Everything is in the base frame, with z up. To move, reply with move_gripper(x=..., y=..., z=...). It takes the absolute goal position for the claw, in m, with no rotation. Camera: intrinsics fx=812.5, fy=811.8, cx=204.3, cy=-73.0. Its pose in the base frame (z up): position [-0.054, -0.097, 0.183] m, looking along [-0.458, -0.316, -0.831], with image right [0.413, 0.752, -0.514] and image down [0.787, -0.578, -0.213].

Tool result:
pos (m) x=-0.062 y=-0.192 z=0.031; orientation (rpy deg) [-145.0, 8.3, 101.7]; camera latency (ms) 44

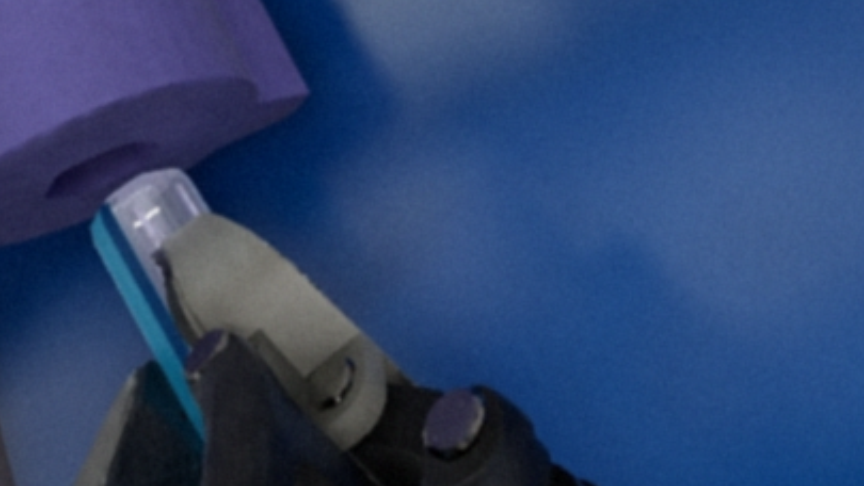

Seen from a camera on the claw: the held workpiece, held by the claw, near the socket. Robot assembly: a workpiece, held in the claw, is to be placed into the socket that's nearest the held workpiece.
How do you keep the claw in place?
move_gripper(x=-0.062, y=-0.192, z=0.031)
